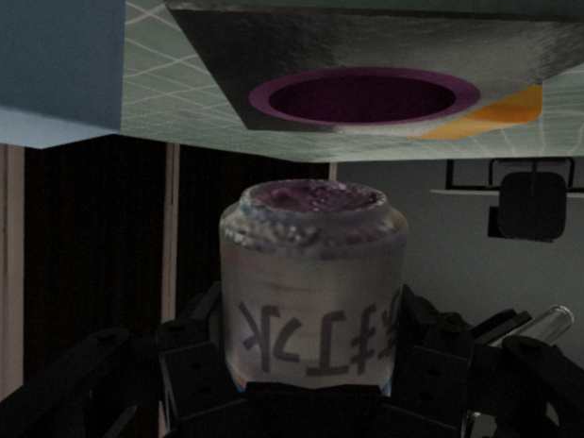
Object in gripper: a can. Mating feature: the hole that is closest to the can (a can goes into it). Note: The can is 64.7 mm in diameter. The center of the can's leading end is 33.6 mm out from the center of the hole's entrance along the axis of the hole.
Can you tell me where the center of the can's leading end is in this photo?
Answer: (313, 192)

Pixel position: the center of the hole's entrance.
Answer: (357, 105)

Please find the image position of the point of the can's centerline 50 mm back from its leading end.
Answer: (309, 319)

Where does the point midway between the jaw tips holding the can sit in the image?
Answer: (309, 305)

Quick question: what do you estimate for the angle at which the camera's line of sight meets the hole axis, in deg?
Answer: 76 degrees

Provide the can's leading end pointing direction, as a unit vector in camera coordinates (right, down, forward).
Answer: [0.01, -0.96, -0.28]

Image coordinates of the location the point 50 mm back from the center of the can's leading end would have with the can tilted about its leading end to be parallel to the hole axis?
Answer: (307, 335)

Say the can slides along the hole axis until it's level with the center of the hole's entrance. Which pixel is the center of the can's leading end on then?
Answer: (317, 93)

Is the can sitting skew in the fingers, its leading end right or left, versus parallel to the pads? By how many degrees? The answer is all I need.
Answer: Right, 1 degree

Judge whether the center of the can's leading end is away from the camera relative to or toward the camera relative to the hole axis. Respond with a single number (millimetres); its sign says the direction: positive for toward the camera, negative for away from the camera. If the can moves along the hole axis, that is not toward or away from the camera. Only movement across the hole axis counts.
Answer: 15.4

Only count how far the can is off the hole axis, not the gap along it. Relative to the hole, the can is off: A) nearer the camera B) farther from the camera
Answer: A

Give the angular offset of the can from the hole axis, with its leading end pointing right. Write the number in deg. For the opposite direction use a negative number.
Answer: 0

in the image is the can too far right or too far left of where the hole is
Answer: too far left

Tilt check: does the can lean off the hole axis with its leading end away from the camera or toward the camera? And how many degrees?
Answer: Toward, 14 degrees

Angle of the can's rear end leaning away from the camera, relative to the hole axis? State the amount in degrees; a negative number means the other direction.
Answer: 14

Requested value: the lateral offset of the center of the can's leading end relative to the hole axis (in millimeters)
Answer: 21.0 mm
